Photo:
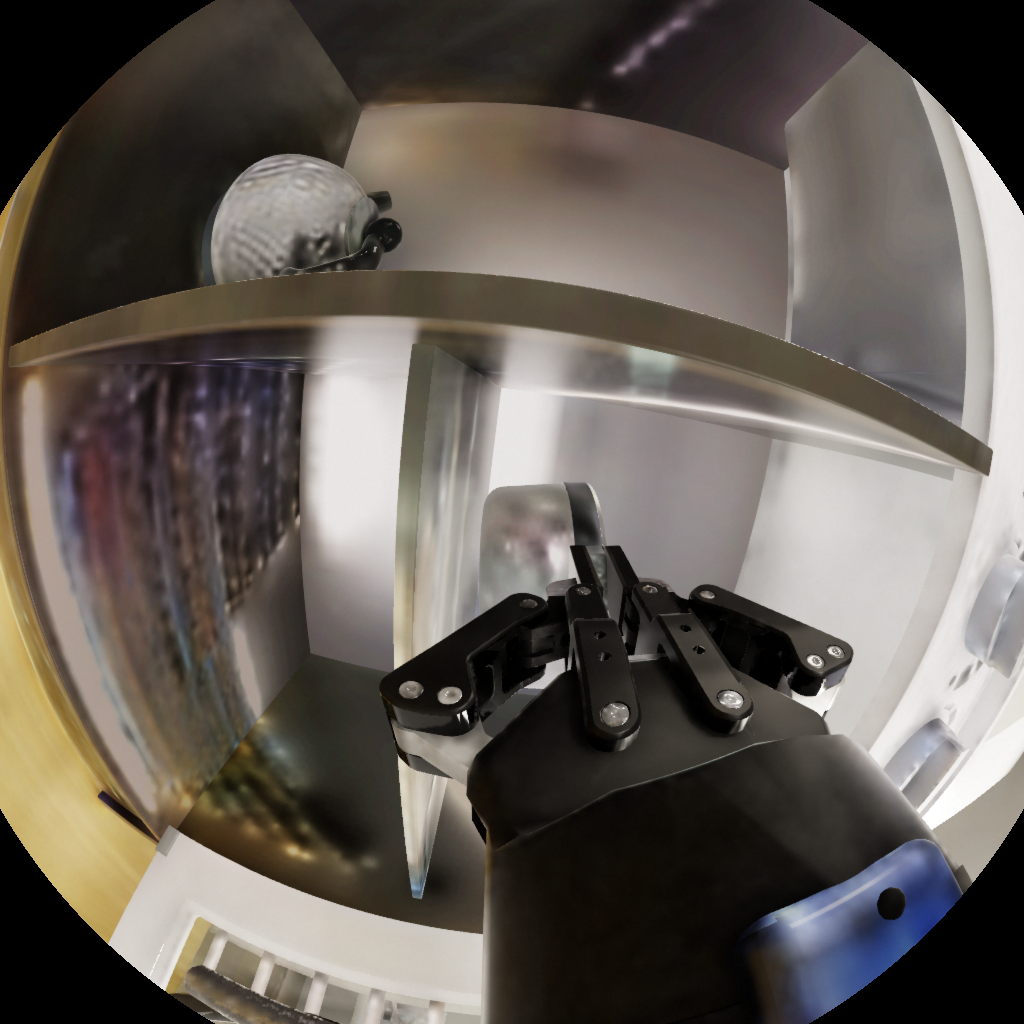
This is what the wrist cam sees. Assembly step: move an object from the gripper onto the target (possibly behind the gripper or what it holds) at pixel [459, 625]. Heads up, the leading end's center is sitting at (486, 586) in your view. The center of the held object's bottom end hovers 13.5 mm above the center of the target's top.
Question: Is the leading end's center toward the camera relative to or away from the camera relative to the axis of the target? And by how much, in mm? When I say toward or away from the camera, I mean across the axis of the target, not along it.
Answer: Can't tell exactly from this view: probably between 30.0 mm toward and 7.0 mm toward. I'd look again from closer, or from another side.
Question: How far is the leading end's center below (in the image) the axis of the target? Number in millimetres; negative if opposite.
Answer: -26.1
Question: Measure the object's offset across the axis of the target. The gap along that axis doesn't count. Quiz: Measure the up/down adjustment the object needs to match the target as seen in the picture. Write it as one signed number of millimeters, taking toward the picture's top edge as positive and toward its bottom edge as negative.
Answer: -26.1 mm
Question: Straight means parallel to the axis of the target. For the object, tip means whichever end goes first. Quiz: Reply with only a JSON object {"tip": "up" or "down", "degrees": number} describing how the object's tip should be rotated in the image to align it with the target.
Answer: {"tip": "up", "degrees": 8}
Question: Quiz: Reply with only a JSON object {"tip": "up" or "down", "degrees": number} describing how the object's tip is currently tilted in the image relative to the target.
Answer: {"tip": "down", "degrees": 8}
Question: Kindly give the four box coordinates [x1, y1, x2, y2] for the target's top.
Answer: [421, 341, 501, 900]
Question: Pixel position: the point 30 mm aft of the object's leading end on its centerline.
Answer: (536, 586)
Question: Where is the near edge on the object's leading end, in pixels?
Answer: (478, 579)
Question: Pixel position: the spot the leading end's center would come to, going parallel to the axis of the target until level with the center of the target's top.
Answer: (463, 583)
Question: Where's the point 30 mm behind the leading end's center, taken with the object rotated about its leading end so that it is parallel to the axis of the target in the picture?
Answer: (536, 593)
